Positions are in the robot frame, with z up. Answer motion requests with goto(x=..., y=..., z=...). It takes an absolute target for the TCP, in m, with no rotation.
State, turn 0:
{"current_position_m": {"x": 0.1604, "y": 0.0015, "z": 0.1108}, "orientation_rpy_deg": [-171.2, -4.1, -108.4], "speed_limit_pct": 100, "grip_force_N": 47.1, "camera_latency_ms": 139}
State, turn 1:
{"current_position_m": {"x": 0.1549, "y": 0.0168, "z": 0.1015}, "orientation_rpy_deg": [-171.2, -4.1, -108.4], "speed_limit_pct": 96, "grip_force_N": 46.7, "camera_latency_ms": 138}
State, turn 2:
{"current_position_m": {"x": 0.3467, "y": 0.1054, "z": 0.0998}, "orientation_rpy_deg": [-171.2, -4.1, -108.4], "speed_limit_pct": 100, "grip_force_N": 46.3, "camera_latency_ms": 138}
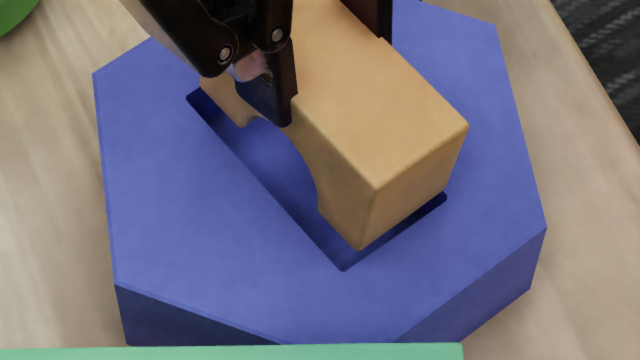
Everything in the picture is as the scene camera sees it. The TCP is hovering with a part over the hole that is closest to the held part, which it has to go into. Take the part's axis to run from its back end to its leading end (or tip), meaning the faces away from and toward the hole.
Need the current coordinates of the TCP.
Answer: {"x": 0.3467, "y": 0.1054, "z": 0.0998}
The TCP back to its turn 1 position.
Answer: goto(x=0.1549, y=0.0168, z=0.1015)
